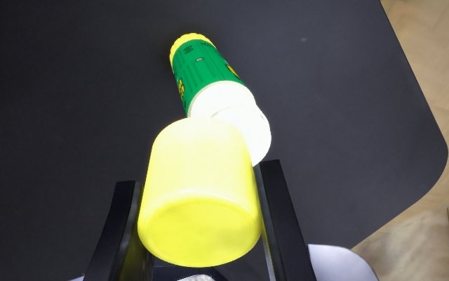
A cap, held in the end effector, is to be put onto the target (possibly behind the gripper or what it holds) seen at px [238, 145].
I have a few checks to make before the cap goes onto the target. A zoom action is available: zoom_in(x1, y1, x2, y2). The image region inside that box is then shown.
zoom_in(120, 1, 400, 281)
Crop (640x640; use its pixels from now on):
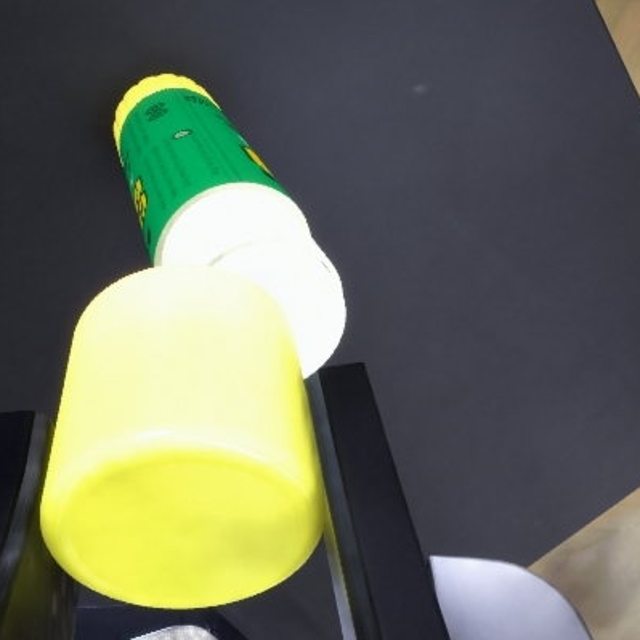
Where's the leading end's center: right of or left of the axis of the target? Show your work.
Leading end at (185, 356), target at (271, 330)
Gap along the axis ≈ 8.0 mm
Pushed straight on, it lands at (176, 326)
Its miss has a component of 85.9 px left
Scale that way ≈ 6.61 px/mm
Offset = 85.9 / 6.61 = 13.0 mm
Answer: Left
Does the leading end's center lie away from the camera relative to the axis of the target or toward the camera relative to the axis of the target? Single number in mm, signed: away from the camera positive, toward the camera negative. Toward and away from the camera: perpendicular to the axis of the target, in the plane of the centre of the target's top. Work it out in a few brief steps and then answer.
Leading end at (185, 356), target at (271, 330)
Gap along the axis ≈ 8.0 mm
Pushed straight on, it lands at (176, 326)
Its miss has a component of 40.3 px toward the camera
Scale that way ≈ 5.45 px/mm
Offset = 40.3 / 5.45 = 7.4 mm
Answer: -7.4
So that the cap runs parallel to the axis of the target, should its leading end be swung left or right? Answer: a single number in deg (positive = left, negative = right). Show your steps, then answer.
Leading end at (185, 356)
20 mm back along its center line: (185, 469)
If it were straight, that would be at (215, 453)
The difference has a component of 34.9 px left
At about 8.68 px/mm, that's 34.9 / 8.68 = 4.0 mm
Its back end leans asin(4.0 / 20) = 12° that way, so its leading end points right
Answer: +12
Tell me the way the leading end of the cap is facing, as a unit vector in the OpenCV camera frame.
[-0.06, -0.61, 0.79]
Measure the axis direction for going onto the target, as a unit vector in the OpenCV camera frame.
[-0.23, -0.51, 0.83]
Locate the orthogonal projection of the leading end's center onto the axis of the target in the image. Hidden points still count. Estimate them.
(286, 359)
